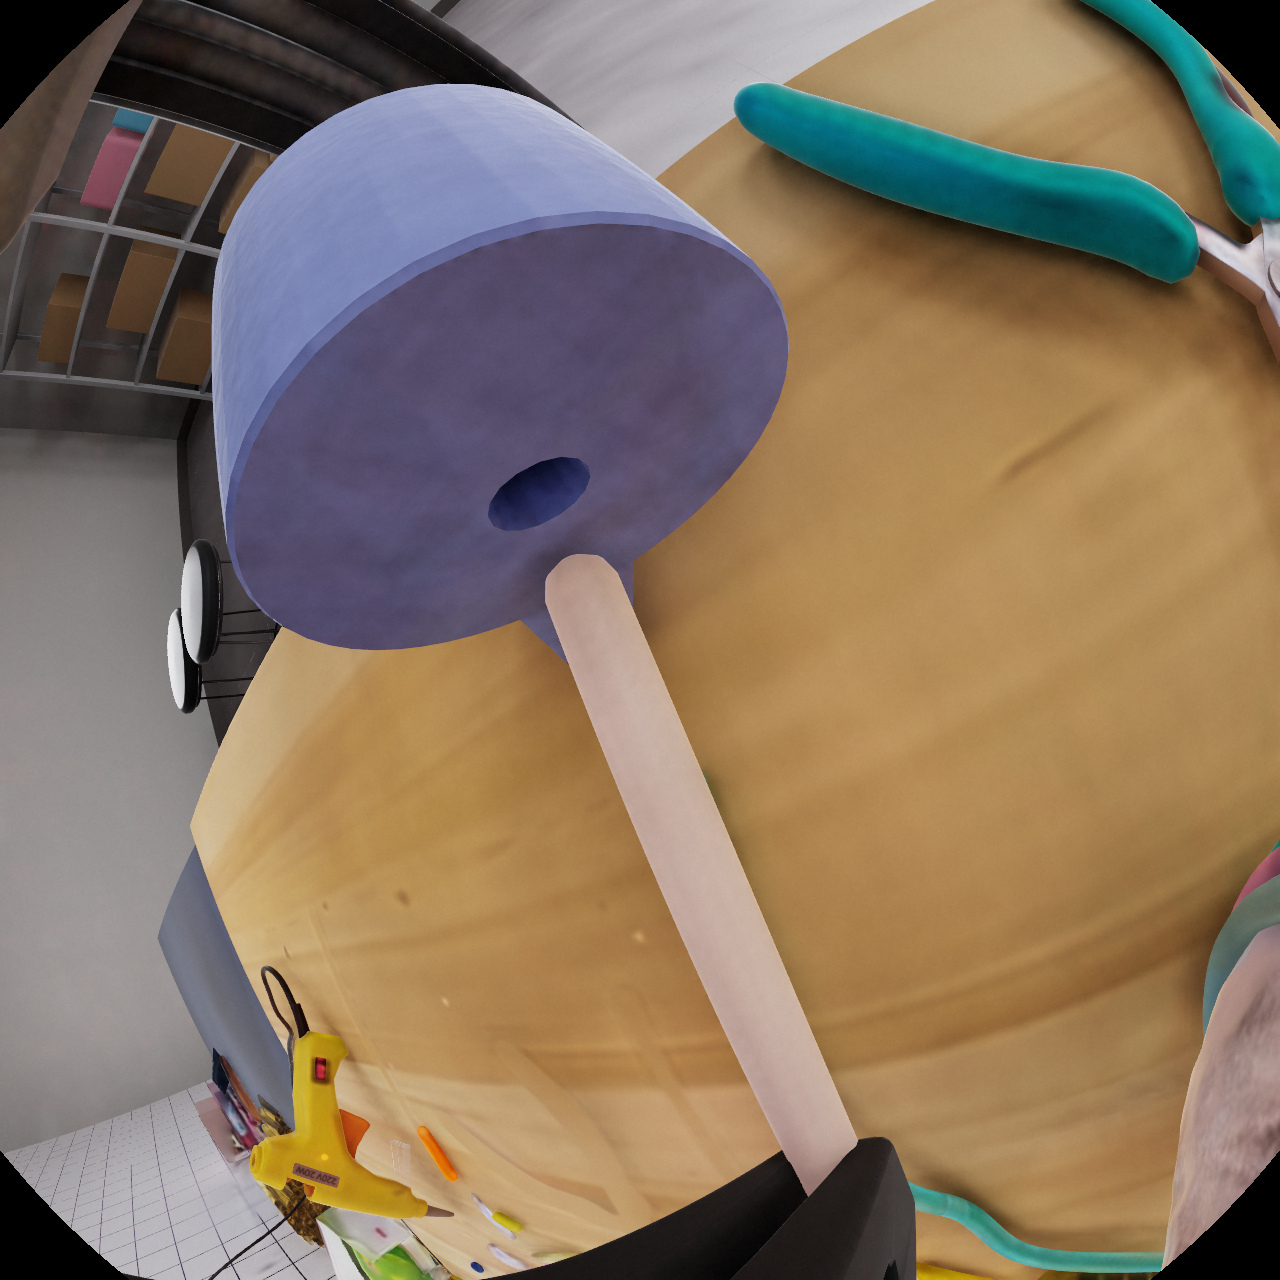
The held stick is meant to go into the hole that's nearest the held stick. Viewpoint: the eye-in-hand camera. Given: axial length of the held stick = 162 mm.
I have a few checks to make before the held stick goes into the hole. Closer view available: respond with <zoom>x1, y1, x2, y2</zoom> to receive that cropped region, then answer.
<zoom>350, 330, 790, 770</zoom>
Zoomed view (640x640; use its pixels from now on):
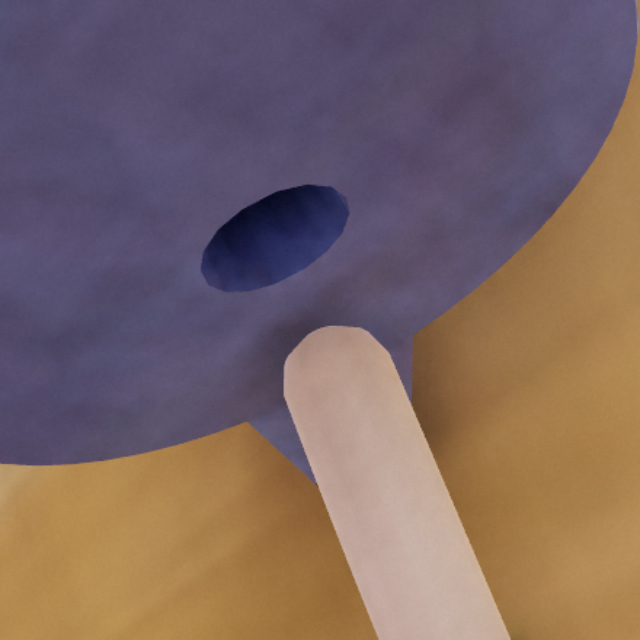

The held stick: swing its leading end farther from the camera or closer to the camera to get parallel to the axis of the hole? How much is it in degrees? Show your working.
If it were straight, the held stick would be seen about 66° from end-on
It's seen about 67° from end-on
Its tail end leans 67 - 66 = 1° farther from the camera, so its leading end points closer to the camera
=> 1° farther

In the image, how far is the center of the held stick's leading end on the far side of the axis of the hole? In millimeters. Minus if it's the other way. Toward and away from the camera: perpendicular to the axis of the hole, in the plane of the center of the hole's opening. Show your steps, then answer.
Leading end at [320, 336], hole at [276, 241]
Gap along the axis ≈ 2.9 mm
Pushed straight in, it lands at [303, 303]
Its miss has a component of 67.6 px farther from the camera
Scale that way ≈ 7.35 px/mm
Offset = 67.6 / 7.35 = 9.2 mm
=> +9.2

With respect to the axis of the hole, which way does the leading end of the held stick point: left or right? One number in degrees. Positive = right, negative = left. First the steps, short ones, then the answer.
Leading end at [320, 336]
20 mm back along its center line: [434, 608]
If it were straight, that would be at [462, 594]
The difference has a component of 31.6 px left
At about 15.85 px/mm, that's 31.6 / 15.85 = 2.0 mm
Its tail end leans asin(2.0 / 20) = 6° that way, so its leading end points right
=> +6

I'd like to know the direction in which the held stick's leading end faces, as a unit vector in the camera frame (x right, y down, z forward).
[-0.39, -0.89, 0.23]

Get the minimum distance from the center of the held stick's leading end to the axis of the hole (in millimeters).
9.2

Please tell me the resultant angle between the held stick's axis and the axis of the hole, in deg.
6
